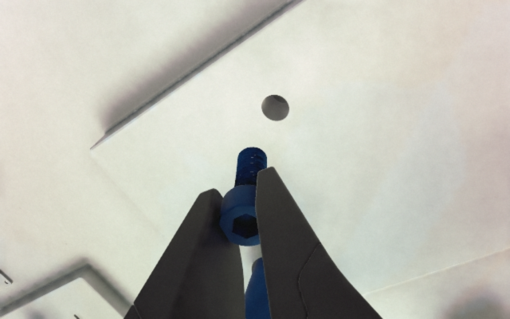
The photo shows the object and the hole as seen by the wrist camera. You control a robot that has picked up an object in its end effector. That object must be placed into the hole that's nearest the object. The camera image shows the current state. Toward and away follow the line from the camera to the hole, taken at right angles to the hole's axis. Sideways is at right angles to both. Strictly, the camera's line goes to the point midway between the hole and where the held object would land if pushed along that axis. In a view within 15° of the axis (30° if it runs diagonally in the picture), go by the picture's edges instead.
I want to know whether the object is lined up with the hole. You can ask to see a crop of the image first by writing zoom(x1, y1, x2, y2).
zoom(160, 80, 330, 250)
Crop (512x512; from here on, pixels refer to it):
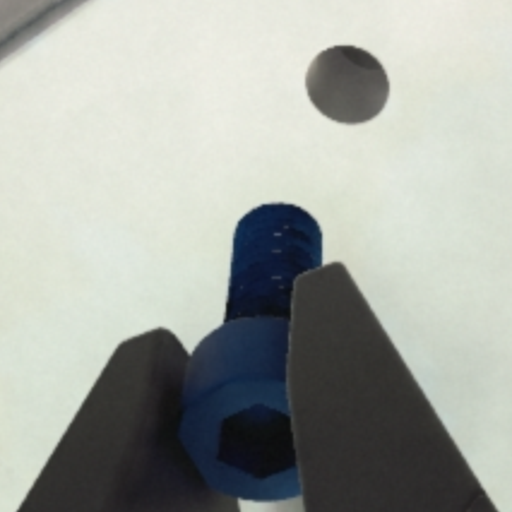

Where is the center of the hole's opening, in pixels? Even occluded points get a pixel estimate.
(347, 85)

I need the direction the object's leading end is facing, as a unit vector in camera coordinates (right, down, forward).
[0.05, -0.55, 0.83]

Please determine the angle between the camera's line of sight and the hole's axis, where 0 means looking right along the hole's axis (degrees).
28

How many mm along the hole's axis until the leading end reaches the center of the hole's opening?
29 mm

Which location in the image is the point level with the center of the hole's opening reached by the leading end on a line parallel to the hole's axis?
(346, 98)

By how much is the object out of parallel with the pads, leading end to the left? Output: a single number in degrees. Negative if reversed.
-2

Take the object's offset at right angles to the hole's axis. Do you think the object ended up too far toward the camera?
No

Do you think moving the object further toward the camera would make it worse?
No

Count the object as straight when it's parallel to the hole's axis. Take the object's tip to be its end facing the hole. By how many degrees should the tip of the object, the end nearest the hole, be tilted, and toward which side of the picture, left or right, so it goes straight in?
11° to the right
